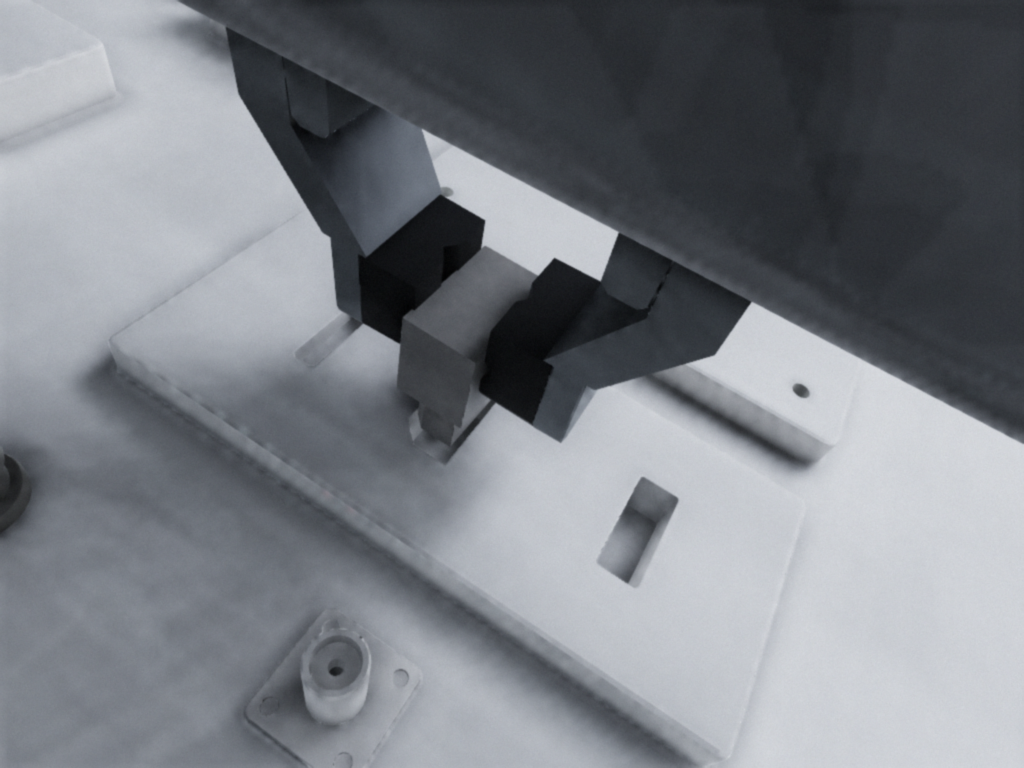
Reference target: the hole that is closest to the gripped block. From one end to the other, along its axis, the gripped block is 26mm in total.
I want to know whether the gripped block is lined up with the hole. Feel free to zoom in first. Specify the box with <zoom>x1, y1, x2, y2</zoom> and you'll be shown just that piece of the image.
<zoom>360, 280, 590, 510</zoom>
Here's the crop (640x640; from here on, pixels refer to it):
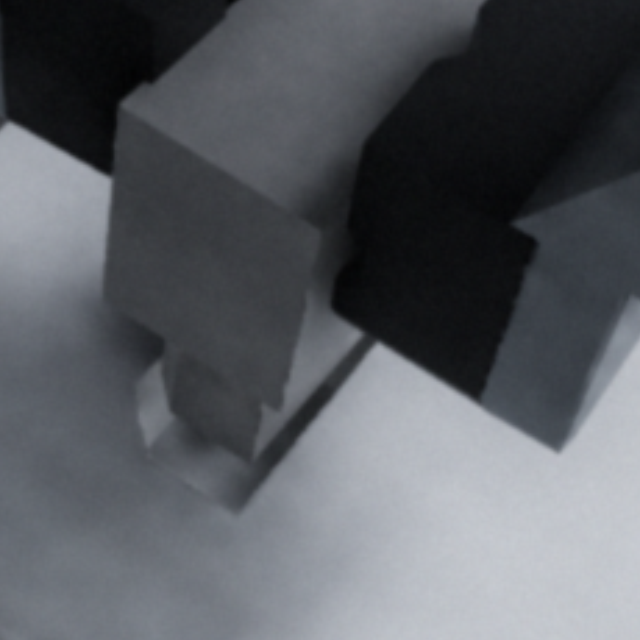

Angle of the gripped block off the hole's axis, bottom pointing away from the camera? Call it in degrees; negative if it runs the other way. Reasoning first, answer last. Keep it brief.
If it were straight, the gripped block would be seen about 36° from end-on
It's seen about 37° from end-on
Its back end leans 37 - 36 = 1° further from the camera, so its bottom points nearer to the camera
=> -1

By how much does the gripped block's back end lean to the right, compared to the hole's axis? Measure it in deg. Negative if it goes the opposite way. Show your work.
Bottom at (272,343)
20 mm back along its center line: (320,130)
If it were straight, that would be at (324,132)
The difference has a component of 5.1 px to the left
At about 18.33 px/mm, that's 5.1 / 18.33 = 0.3 mm
Its back end leans asin(0.3 / 20) = 1° that way, so its bottom points to the right
=> -1

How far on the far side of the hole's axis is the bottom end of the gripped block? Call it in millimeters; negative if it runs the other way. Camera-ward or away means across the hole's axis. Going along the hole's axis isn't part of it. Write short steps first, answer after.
Bottom at (272,343), hole at (256,368)
Gap along the axis ≈ 1.1 mm
Pushed straight in, it lands at (270,353)
Its miss has a component of 17.6 px further from the camera
Scale that way ≈ 12.81 px/mm
Offset = 17.6 / 12.81 = 1.4 mm
=> +1.4

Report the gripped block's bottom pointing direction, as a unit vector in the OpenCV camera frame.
[-0.19, 0.61, 0.77]
